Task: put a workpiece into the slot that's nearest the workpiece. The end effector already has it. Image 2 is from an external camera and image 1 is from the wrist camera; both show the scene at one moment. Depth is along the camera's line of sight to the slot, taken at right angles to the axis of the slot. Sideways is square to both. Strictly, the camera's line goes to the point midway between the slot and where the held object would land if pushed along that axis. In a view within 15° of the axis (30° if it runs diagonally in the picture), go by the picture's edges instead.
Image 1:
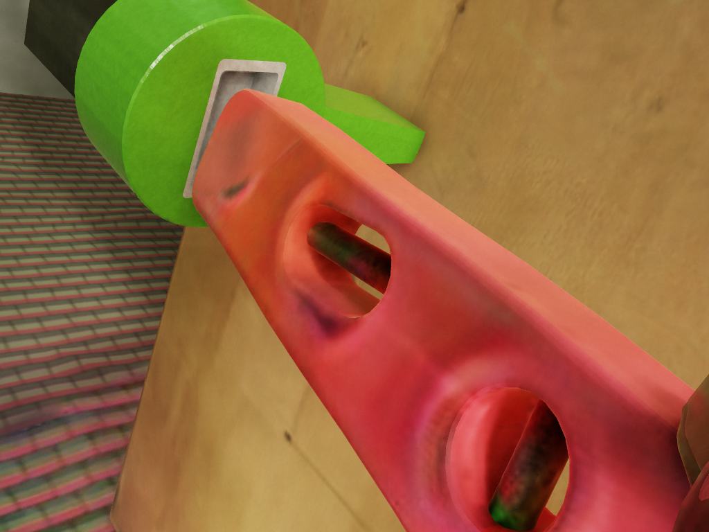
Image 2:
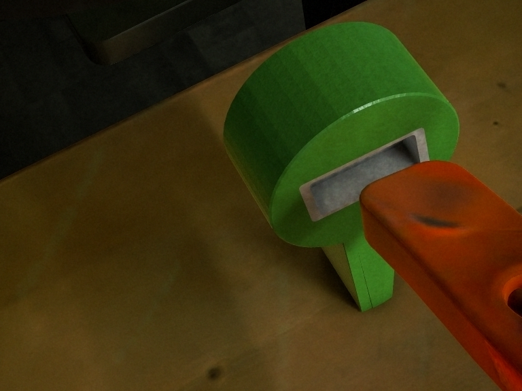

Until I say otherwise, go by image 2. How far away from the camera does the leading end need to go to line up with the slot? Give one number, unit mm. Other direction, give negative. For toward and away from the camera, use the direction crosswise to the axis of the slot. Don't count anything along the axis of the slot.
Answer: 8.7

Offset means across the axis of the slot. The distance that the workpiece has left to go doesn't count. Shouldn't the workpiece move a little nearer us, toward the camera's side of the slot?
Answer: No

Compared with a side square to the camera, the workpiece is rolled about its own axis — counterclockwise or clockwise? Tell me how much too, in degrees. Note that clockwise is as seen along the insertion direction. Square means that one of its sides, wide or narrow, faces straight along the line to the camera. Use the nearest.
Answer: Clockwise, 34 deg

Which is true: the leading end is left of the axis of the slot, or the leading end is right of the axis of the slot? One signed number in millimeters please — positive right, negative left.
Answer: 5.7

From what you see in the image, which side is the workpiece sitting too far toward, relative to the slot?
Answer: The right

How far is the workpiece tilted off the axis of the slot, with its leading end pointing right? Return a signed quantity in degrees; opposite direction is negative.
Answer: -8

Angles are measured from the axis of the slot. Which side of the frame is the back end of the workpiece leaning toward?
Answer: Right

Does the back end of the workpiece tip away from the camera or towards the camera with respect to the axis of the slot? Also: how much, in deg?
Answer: Towards, 11 deg

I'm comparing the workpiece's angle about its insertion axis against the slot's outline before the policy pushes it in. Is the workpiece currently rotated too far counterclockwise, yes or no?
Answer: No.

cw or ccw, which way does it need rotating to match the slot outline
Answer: ccw
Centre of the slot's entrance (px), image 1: (234, 131)
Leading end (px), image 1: (237, 144)
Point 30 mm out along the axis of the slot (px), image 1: (286, 176)
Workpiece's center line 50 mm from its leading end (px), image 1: (308, 219)
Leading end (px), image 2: (398, 189)
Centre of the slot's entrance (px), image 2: (366, 175)
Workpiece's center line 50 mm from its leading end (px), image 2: (495, 283)
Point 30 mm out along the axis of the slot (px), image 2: (412, 241)
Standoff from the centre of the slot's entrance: 16.3 mm
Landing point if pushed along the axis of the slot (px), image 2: (373, 154)
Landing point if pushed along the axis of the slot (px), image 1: (209, 119)
